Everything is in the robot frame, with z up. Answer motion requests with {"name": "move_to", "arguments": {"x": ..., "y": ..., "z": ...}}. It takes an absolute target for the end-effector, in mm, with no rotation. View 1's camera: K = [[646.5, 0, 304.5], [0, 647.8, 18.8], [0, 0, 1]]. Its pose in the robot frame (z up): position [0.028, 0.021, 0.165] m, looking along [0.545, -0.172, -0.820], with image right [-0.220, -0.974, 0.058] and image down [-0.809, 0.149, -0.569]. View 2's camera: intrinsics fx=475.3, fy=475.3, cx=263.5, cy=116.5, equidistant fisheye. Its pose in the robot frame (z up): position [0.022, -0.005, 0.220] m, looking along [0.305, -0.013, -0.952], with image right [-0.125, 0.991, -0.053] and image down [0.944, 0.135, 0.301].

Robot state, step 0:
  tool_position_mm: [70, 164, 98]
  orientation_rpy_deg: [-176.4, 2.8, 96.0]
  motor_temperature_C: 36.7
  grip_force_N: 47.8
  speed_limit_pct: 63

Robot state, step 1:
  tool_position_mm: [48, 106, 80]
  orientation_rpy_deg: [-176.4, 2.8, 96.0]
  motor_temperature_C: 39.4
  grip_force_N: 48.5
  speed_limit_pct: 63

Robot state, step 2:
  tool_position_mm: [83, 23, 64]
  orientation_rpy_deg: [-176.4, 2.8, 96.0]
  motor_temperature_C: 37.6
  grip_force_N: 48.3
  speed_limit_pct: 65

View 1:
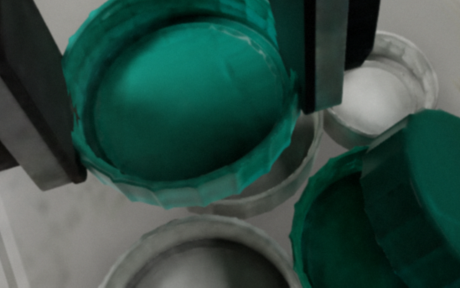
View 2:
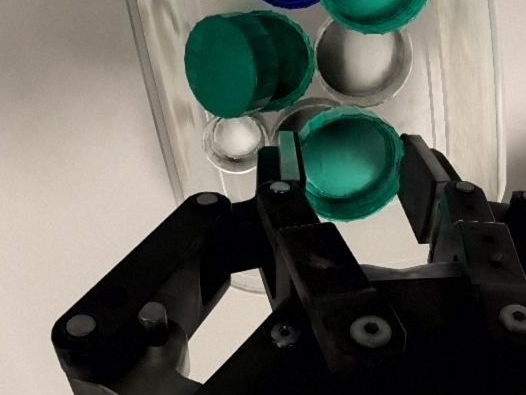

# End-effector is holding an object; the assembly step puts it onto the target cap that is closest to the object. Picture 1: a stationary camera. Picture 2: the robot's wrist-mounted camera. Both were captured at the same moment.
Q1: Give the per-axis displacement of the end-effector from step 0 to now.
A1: [13, -141, -34]

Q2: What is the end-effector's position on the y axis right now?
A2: 23 mm

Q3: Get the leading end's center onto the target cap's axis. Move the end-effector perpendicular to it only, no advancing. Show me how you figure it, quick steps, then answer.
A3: Now at [83, 23, 64]
Move by [7, -8, 0]
x: 83 + 7 = 90
y: 23 - 8 = 15
z: 64 + 0 = 64
Answer: {"name": "move_to", "arguments": {"x": 90, "y": 15, "z": 64}}

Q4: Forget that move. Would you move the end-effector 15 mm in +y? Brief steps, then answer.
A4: Now at [83, 23, 64]
Move by [0, 15, 0]
x: 83 + 0 = 83
y: 23 + 15 = 38
z: 64 + 0 = 64
Answer: {"name": "move_to", "arguments": {"x": 83, "y": 38, "z": 64}}
